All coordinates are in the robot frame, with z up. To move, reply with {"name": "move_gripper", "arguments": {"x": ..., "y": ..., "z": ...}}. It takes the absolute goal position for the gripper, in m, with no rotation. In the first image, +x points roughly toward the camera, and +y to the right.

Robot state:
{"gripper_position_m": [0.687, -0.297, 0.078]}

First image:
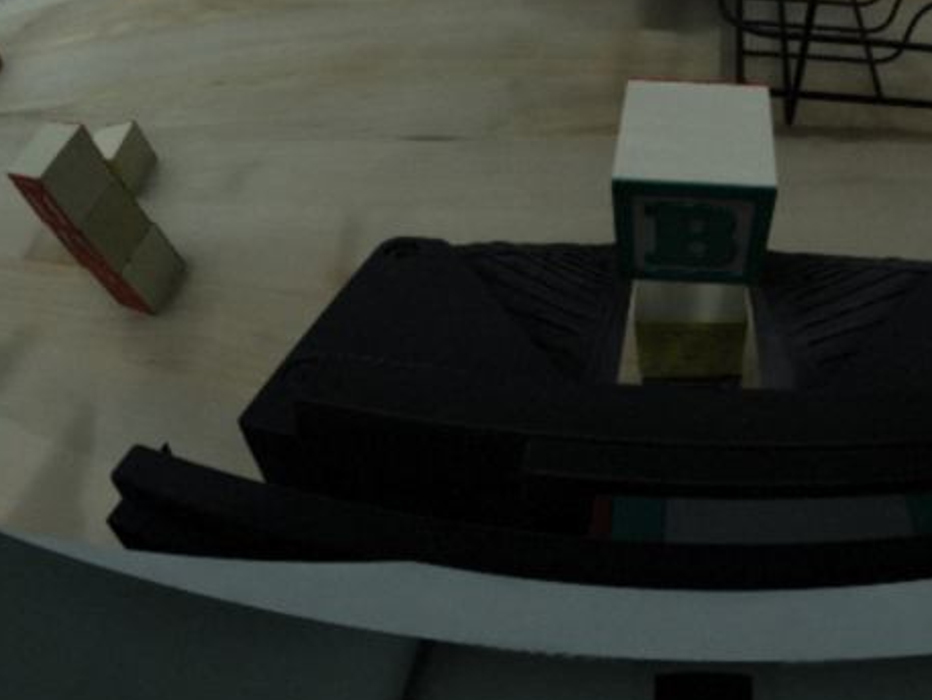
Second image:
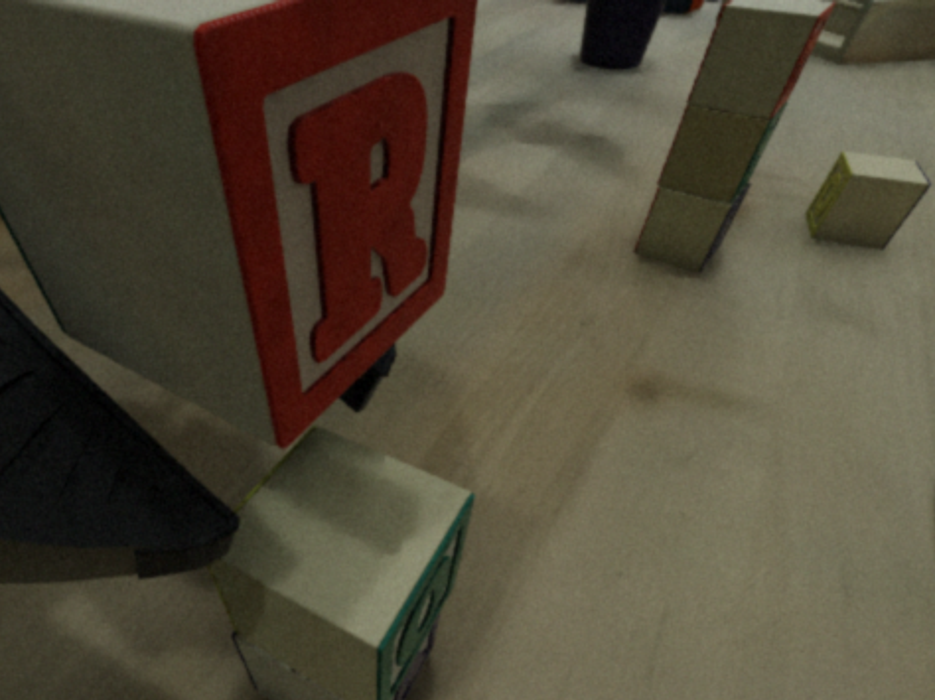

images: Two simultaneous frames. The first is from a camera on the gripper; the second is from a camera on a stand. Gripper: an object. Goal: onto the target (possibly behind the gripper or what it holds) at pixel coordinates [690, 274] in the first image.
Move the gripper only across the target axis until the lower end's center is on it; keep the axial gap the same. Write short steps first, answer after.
Now at [0.687, -0.297, 0.078]
Move by [-0.009, -0.001, 0.000]
x: 0.687 - 0.009 = 0.678
y: -0.297 - 0.001 = -0.298
z: 0.078 + 0.000 = 0.078
So: {"name": "move_gripper", "arguments": {"x": 0.678, "y": -0.298, "z": 0.078}}

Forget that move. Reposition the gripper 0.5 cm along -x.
{"name": "move_gripper", "arguments": {"x": 0.682, "y": -0.297, "z": 0.078}}
